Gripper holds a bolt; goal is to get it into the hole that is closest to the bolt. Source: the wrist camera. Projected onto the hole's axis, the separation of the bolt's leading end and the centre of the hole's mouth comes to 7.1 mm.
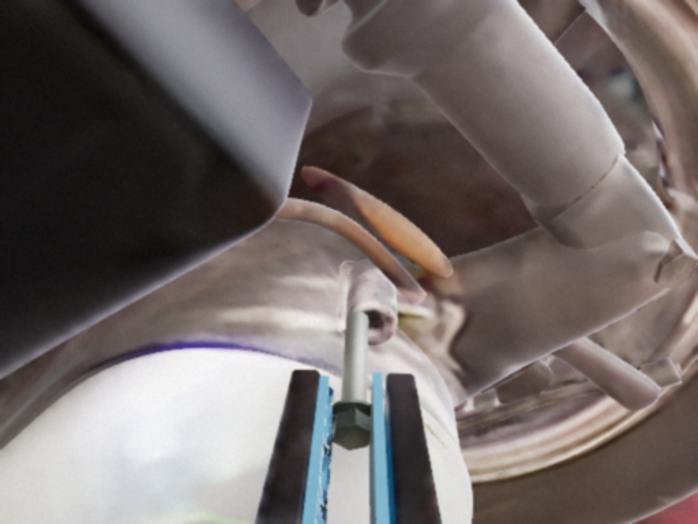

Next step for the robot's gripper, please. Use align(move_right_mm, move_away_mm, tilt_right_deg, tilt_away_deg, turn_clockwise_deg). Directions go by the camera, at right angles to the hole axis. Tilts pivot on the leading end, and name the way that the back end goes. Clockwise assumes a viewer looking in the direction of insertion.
align(3.8, 6.9, -1, -6, 0)
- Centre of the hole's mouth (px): (371, 325)
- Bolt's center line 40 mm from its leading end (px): (351, 438)
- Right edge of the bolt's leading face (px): (368, 319)
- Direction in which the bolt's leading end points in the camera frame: [0.04, -0.58, 0.81]
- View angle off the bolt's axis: 40°
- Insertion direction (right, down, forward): [0.05, -0.49, 0.87]
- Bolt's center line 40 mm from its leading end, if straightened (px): (350, 425)
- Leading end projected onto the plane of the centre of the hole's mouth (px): (358, 304)
